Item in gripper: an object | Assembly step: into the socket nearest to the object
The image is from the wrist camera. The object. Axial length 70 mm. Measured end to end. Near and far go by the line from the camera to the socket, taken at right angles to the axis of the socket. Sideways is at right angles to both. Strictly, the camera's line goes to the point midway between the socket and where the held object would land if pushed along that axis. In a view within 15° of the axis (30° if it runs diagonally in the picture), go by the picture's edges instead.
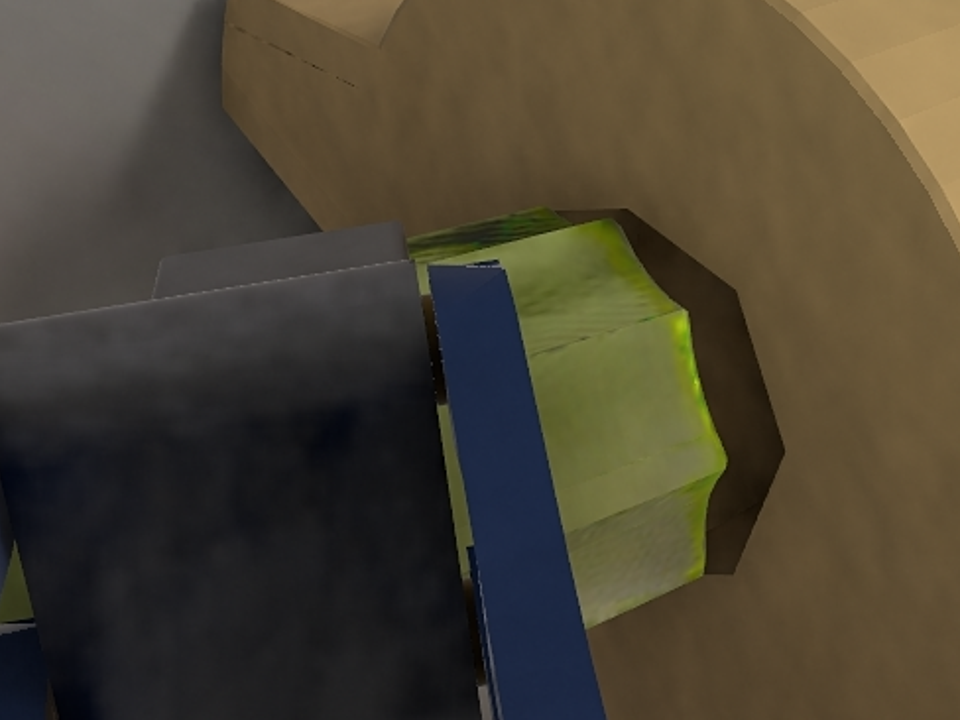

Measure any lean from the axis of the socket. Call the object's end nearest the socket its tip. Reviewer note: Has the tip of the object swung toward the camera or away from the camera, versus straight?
The tip has swung 16° toward the camera.

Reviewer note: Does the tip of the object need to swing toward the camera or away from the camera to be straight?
The tip needs to swing 16° away from the camera.

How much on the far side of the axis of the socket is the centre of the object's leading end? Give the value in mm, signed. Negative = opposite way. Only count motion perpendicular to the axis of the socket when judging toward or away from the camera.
-8.8

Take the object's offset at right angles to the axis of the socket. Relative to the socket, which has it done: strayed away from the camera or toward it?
toward

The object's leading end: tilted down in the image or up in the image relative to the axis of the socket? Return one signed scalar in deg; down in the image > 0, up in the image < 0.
6

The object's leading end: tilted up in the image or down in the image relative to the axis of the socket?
Down

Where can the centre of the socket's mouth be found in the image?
(626, 386)

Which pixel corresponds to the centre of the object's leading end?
(633, 379)

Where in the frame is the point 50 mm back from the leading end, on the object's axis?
(124, 552)

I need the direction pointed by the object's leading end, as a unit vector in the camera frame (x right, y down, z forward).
[0.90, -0.23, 0.37]

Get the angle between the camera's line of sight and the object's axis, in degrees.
69°

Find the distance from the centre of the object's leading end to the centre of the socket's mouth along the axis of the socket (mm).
5.6 mm

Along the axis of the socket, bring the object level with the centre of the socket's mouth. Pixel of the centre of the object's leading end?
(673, 360)

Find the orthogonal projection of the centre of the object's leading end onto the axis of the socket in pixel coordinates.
(586, 404)
